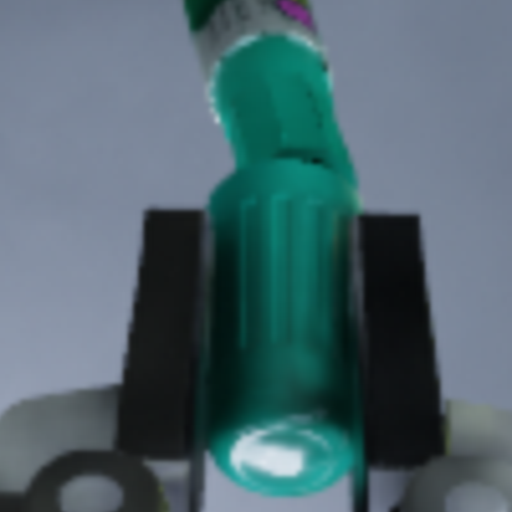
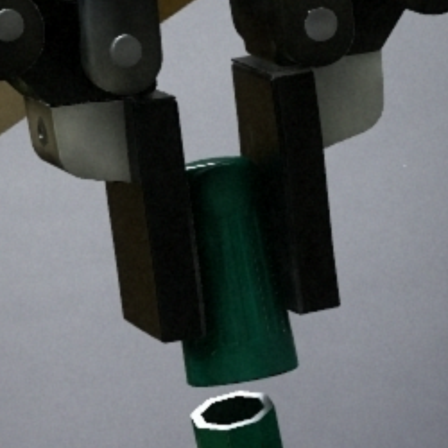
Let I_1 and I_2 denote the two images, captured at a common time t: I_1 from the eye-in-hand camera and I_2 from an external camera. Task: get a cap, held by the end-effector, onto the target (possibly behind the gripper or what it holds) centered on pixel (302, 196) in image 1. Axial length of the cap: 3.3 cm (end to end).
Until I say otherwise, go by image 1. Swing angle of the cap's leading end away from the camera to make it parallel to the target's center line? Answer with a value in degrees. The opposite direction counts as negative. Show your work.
Leading end at (284, 215)
30 mm back along its center line: (285, 434)
If it were straight, that would be at (323, 364)
The difference has a component of 66.6 px farther from the camera
At about 9.09 px/mm, that's 66.6 / 9.09 = 7.3 mm
Its rear end leans asin(7.3 / 30) = 14° that way, so its leading end points closer to the camera
Answer: 14

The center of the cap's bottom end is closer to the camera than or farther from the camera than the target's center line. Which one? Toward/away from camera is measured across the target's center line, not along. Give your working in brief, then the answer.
Image 1: leading end at (284, 215), target at (302, 196)
Image 2: leading end at (242, 376), target at (232, 410)
Let g be the gap along the axis, d the offset away from image 1's camera, and s the offset to the right in image 1
s ≈ -2.4 mm
In image 1 it looks 1.5 mm out along the axis: 0.46 g + 0.89 d + 0.01 s = 1.5
In image 2 it looks 4.8 mm out along the axis: 0.91 g + 0.37 d - 0.2 s = 4.8
Solving: g = 5.1 mm, d = -0.9 mm
Answer: closer
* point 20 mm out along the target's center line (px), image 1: (327, 285)
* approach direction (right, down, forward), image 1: [-0.05, -0.34, 0.94]
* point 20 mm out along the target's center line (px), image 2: (207, 291)
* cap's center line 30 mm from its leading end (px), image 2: (210, 181)
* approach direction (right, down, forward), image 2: [0.18, 0.93, 0.34]
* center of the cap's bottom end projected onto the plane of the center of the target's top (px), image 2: (248, 406)
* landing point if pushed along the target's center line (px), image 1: (279, 194)

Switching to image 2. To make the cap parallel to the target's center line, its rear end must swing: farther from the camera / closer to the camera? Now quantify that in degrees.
closer, 17°

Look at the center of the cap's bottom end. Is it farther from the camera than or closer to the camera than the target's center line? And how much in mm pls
farther, 0.3 mm
